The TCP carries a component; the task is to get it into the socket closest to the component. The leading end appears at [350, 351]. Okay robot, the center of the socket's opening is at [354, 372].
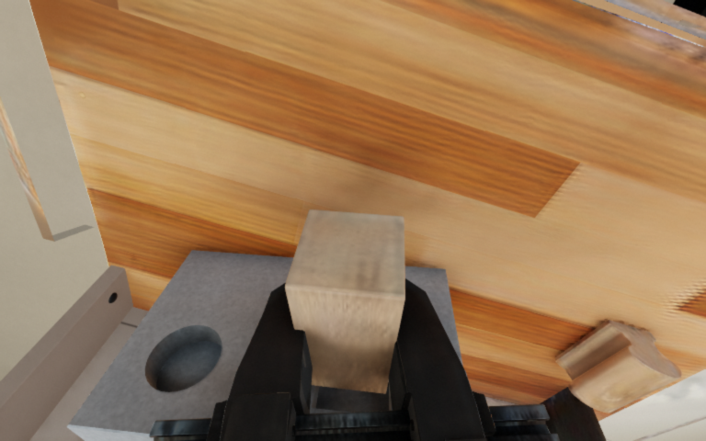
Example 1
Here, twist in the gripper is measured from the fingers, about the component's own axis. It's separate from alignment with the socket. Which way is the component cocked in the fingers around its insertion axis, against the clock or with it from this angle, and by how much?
With the clock, 9°
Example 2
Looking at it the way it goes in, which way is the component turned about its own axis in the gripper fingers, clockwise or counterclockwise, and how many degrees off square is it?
9° clockwise
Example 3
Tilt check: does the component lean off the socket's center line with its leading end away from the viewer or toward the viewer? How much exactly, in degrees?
5° away
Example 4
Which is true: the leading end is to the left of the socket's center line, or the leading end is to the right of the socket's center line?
Left
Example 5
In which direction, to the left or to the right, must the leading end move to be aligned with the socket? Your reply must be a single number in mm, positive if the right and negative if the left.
2
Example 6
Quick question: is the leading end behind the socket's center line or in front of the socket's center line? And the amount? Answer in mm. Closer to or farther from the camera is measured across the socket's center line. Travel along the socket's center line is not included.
2 mm behind
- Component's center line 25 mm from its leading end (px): [350, 317]
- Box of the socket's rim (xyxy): [311, 336, 391, 416]
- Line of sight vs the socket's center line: 27°
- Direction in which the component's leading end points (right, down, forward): [-0.01, 0.73, 0.68]
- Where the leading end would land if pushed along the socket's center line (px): [350, 367]
